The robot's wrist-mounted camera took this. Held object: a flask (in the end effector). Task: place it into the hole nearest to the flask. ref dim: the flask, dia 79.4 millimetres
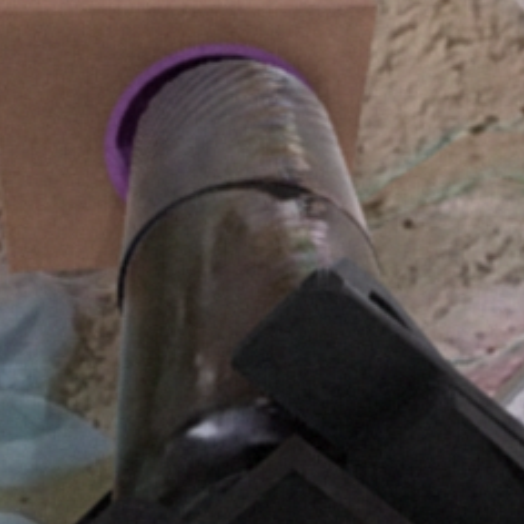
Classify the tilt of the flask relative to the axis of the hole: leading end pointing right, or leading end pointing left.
right
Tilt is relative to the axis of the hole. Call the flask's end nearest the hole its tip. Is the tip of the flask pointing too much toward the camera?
No
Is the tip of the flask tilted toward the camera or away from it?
away
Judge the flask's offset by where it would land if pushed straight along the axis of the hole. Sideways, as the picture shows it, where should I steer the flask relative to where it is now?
Further left
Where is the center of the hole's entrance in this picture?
[216, 147]
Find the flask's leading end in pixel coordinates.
[234, 155]
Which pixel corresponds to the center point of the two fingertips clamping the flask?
[262, 376]
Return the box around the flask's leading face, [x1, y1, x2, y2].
[133, 59, 333, 240]
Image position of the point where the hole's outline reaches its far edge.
[239, 225]
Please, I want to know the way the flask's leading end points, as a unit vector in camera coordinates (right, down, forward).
[-0.02, -0.46, 0.89]
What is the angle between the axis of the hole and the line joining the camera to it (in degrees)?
31 deg
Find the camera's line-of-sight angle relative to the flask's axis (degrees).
26 deg
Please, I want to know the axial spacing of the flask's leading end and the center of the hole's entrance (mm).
8 mm
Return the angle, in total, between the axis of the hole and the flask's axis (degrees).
7 deg
